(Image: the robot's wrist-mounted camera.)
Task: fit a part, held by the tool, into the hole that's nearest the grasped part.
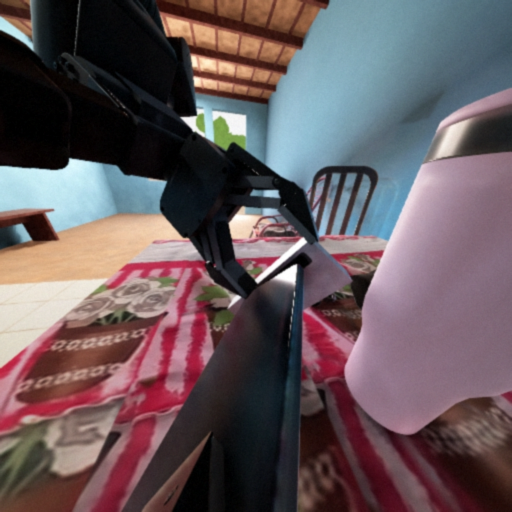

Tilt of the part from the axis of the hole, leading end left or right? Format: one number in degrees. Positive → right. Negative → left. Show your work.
Leading end at [273, 281]
50 mm back along its center line: [261, 312]
If it were straight, that would be at [264, 315]
The difference has a component of 3.2 px left
At about 1.21 px/mm, that's 3.2 / 1.21 = 2.6 mm
Its rear end leans asin(2.6 / 50) = 3° that way, so its leading end points right
Final answer: 3
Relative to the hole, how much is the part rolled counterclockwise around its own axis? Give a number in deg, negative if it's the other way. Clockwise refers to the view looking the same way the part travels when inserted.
-7
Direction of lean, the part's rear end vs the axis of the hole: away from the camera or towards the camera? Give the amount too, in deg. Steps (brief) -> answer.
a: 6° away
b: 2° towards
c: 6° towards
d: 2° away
Leading end at [273, 281]
50 mm back along its center line: [261, 312]
If it were straight, that would be at [264, 315]
The difference has a component of 1.4 px towards the camera
At about 0.88 px/mm, that's 1.4 / 0.88 = 1.6 mm
Its rear end leans asin(1.6 / 50) = 2° that way, so its leading end points away from the camera
Final answer: b
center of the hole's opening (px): [277, 280]
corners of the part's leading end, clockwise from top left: [249, 292], [296, 263], [301, 269], [253, 297]
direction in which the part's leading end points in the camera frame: [0.29, -0.36, 0.88]
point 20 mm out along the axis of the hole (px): [275, 291]
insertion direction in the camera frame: [0.25, -0.41, 0.88]
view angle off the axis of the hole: 34°
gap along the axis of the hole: 5.2 mm
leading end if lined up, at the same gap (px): [277, 283]
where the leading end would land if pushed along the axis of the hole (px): [273, 279]
